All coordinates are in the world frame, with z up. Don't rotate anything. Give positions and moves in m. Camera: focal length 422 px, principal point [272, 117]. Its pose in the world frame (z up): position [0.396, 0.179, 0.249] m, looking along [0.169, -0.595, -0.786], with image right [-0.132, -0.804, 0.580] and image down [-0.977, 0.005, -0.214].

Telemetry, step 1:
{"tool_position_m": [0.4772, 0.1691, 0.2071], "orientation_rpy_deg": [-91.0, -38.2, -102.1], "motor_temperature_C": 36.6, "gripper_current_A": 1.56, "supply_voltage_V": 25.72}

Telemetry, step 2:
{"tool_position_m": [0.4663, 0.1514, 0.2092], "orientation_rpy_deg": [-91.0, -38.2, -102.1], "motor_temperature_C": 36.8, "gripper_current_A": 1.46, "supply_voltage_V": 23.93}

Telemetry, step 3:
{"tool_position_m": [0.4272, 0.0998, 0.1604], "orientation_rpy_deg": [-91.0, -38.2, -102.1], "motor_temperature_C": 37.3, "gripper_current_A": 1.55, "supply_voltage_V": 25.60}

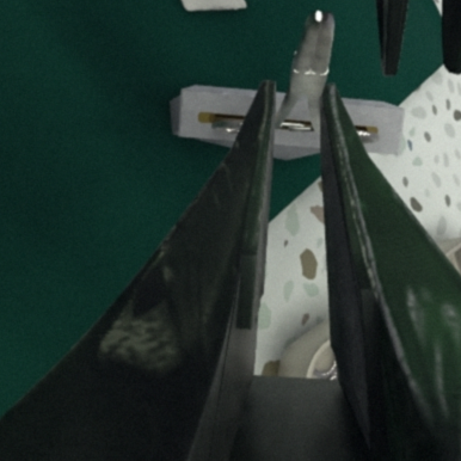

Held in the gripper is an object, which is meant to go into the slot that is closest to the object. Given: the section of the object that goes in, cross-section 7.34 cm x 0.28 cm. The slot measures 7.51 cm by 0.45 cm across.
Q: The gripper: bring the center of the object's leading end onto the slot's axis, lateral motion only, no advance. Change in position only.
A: [0.0052, 0.0025, 0.0001]

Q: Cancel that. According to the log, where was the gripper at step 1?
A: [0.4772, 0.1691, 0.2071]
